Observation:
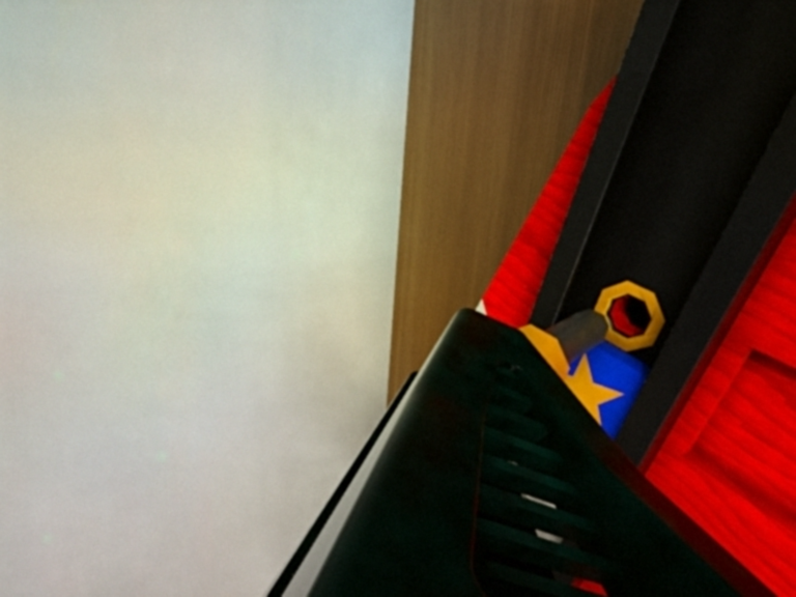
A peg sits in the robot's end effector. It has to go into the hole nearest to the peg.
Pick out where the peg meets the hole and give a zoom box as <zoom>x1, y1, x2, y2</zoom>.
<zoom>470, 200, 680, 410</zoom>
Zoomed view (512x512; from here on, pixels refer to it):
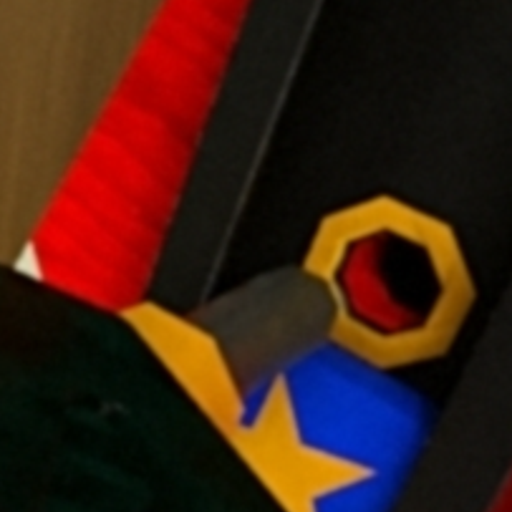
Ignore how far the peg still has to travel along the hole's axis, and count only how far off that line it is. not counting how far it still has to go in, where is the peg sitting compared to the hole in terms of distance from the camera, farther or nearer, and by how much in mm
farther, 4 mm
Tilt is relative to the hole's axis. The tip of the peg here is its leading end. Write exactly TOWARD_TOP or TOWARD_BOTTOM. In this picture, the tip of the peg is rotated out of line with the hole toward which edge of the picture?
TOWARD_TOP
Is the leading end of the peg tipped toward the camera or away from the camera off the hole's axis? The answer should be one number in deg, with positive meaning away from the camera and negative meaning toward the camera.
2
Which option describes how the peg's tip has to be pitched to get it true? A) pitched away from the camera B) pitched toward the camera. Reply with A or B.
B
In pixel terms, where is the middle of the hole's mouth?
[382, 283]
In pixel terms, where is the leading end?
[305, 301]
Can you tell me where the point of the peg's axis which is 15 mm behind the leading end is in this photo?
[237, 342]
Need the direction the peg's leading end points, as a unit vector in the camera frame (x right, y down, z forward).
[0.73, -0.24, 0.64]
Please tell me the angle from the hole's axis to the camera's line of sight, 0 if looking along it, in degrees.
28
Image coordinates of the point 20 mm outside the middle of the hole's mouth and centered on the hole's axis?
[285, 312]
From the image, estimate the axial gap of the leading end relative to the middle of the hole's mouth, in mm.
10
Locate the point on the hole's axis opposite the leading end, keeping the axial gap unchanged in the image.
[338, 296]
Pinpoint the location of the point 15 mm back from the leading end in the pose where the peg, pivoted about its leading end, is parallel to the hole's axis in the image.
[226, 324]
